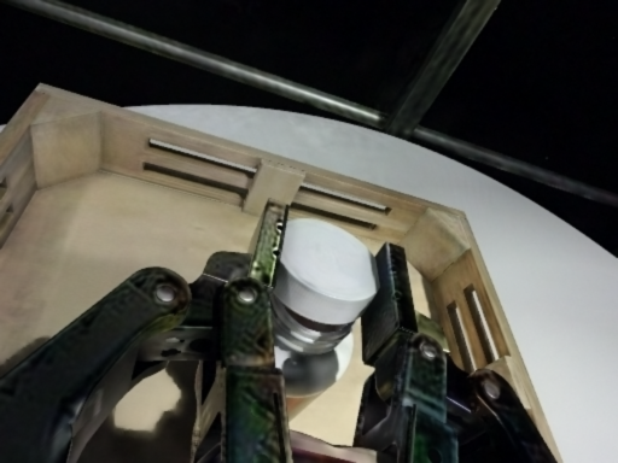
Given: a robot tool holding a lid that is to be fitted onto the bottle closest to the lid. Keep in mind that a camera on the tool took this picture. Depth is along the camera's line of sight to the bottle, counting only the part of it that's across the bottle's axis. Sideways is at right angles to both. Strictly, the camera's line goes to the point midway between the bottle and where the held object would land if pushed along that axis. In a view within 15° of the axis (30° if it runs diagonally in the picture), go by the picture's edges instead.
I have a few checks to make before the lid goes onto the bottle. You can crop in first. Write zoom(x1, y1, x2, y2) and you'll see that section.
zoom(180, 170, 400, 390)
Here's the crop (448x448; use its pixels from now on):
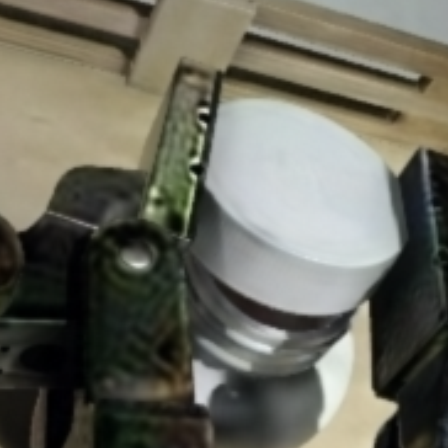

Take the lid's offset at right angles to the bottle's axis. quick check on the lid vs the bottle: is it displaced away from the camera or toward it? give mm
toward the camera, 4.8 mm

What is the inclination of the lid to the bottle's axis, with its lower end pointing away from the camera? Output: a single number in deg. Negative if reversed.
-10

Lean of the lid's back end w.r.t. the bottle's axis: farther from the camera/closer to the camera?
farther
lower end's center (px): (277, 222)
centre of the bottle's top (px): (281, 251)
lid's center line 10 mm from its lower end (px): (300, 180)
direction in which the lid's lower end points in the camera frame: [-0.38, 0.76, 0.54]
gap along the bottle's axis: 11.1 mm
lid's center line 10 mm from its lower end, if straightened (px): (301, 189)
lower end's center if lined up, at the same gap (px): (306, 218)
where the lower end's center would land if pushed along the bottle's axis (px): (252, 256)
